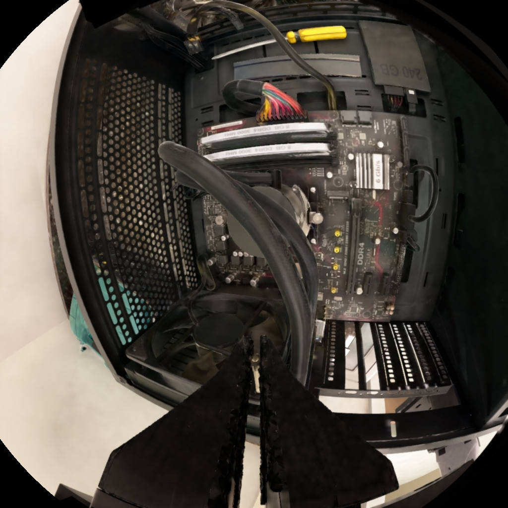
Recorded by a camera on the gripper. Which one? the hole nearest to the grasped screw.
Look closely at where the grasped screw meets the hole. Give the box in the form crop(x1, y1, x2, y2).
crop(220, 320, 320, 420)
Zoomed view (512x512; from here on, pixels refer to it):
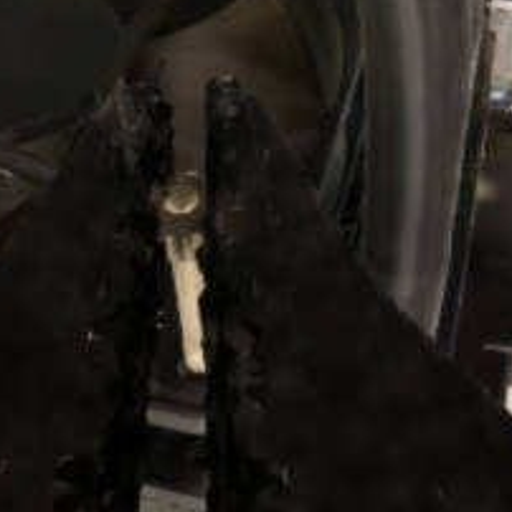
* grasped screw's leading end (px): (201, 360)
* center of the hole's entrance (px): (197, 367)
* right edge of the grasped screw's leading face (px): (216, 359)
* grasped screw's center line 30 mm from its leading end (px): (184, 231)
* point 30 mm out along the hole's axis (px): (183, 198)
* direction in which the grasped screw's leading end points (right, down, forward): [0.07, 0.88, 0.48]
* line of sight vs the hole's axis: 36 degrees
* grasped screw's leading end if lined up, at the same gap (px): (197, 358)
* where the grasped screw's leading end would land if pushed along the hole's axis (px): (202, 370)
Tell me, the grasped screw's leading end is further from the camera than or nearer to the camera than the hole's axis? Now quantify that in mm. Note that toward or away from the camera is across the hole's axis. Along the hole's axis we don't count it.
nearer, 1 mm
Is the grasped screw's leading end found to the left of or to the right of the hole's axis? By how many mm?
0 mm
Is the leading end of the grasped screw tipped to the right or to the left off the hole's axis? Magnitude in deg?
right, 1 degree
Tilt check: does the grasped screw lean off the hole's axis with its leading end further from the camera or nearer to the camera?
further
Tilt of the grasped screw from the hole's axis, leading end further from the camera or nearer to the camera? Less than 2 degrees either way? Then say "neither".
further
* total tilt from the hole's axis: 11 degrees
